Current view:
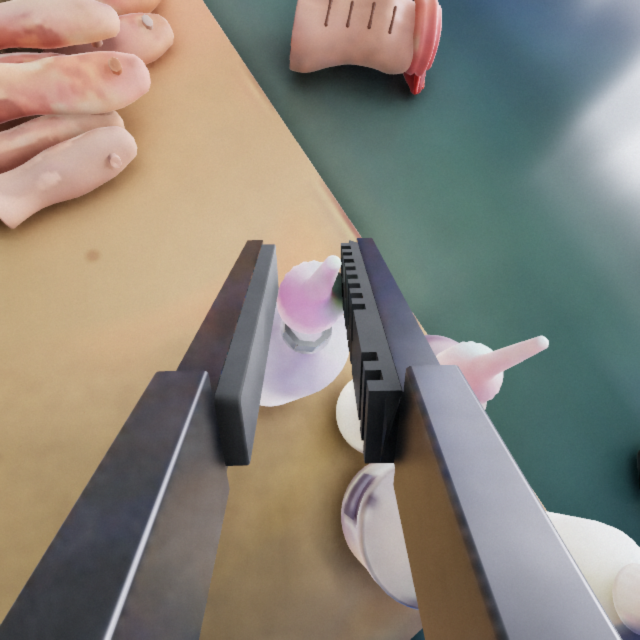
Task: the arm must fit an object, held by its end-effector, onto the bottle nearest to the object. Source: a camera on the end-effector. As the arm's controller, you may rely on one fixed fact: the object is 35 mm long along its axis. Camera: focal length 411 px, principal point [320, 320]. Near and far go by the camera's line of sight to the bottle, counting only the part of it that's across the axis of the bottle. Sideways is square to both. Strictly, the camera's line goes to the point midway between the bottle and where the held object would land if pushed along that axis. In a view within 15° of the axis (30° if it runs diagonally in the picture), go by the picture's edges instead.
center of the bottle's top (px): [308, 323]
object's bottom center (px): [308, 302]
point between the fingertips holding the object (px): [310, 265]
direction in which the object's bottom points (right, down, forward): [-0.14, 0.16, 0.98]
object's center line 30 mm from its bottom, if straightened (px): [330, 251]
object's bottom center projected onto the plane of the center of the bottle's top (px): [307, 305]
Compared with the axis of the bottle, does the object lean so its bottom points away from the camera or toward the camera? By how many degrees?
away, 7 deg
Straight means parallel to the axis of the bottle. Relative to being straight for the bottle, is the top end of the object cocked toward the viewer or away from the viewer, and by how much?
Toward the viewer, 7°
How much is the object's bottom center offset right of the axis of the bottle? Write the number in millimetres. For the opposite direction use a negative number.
-2.1
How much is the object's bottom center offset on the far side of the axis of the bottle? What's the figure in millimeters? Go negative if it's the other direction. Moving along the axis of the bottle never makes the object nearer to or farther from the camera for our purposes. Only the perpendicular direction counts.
4.5
